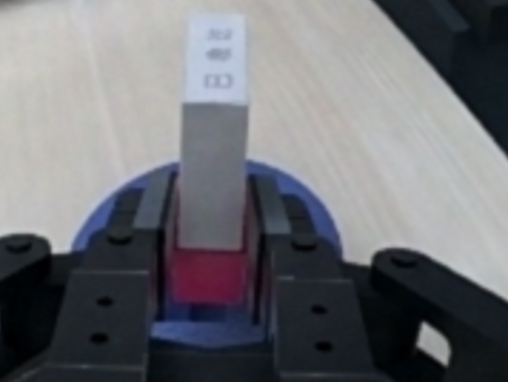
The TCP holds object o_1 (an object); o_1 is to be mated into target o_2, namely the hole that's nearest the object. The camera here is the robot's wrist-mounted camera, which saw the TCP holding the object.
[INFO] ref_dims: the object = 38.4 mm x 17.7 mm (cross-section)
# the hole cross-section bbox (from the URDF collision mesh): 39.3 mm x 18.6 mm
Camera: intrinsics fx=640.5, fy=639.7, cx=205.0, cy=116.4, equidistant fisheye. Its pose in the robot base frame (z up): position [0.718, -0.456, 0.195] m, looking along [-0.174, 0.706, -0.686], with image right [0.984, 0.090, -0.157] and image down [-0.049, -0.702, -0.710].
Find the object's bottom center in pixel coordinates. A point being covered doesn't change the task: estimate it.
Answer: (209, 246)

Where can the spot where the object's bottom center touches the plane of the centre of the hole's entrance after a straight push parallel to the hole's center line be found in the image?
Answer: (213, 260)

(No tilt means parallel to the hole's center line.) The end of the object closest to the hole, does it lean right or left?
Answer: It leans left.

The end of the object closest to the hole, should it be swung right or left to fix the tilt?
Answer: It should be swung right.

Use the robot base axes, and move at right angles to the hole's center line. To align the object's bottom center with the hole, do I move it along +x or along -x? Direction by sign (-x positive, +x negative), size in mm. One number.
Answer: 4

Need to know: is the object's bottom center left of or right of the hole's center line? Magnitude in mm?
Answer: Right, 4 mm

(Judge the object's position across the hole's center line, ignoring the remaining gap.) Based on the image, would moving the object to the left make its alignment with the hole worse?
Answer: No

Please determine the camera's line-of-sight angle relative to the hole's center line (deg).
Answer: 34 degrees

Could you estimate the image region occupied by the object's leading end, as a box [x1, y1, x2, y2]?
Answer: [173, 194, 241, 304]

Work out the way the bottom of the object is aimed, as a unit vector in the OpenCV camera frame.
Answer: [-0.02, 0.76, 0.65]

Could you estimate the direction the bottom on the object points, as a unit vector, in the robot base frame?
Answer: [-0.17, -0.08, -0.98]

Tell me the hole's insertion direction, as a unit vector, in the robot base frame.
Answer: [0.00, 0.00, -1.00]

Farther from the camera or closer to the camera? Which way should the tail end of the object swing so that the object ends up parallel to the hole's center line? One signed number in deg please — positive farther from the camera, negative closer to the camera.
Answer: -1

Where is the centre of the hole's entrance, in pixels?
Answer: (198, 261)

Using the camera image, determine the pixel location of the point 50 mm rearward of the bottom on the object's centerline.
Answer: (214, 108)

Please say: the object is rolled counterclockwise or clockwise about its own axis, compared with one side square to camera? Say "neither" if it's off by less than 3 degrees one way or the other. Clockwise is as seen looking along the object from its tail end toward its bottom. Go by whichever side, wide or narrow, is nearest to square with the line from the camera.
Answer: neither

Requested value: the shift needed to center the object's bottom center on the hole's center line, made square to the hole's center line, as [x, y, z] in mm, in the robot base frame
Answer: [-4.3, -0.4, 0.0]

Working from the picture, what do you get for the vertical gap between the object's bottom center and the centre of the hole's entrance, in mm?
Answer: 8 mm
